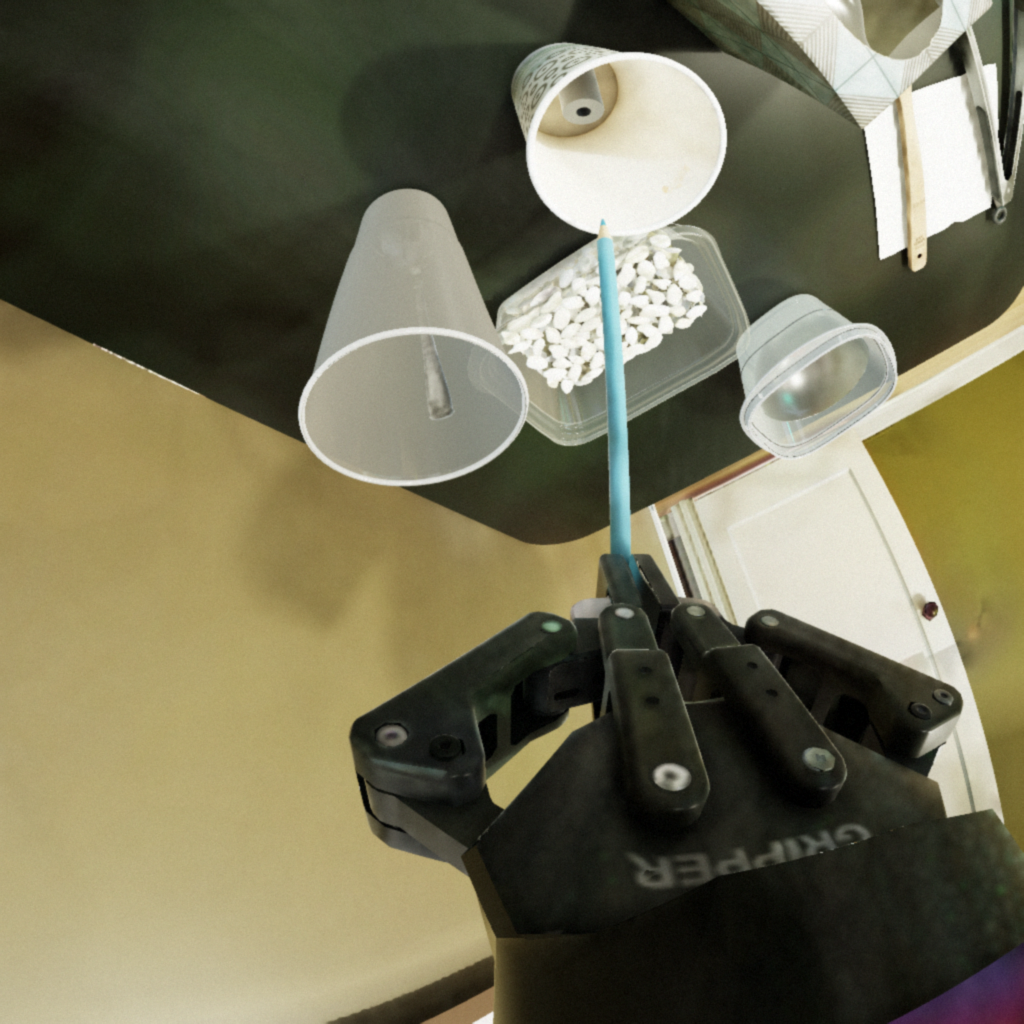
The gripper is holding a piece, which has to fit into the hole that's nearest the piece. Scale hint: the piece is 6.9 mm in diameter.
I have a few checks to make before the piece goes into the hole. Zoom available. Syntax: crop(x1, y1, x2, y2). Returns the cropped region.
crop(450, 70, 690, 310)
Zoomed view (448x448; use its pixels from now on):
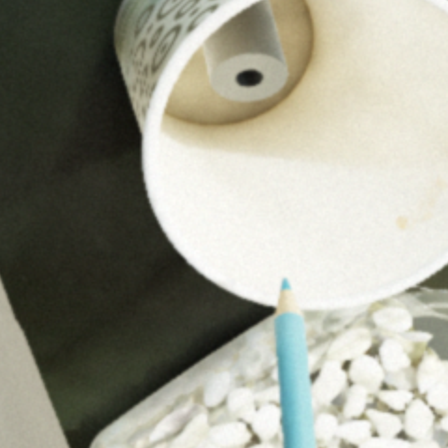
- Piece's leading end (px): [284, 277]
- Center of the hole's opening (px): [249, 78]
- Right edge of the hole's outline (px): [263, 76]
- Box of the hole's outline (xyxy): [235, 69, 263, 86]
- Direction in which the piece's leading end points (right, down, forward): [0.02, -0.98, 0.20]
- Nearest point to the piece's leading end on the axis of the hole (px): [293, 295]
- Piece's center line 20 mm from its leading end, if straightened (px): [297, 350]
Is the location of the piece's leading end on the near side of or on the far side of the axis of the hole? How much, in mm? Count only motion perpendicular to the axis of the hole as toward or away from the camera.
9.4 mm to the near side
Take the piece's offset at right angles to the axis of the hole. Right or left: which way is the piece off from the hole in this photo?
It's off to the left.
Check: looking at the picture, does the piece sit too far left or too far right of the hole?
Too far left
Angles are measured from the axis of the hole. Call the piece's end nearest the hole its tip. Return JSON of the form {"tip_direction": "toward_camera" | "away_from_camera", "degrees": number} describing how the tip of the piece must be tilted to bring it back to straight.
{"tip_direction": "toward_camera", "degrees": 13.3}
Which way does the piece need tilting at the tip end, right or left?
Left
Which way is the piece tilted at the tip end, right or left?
Right
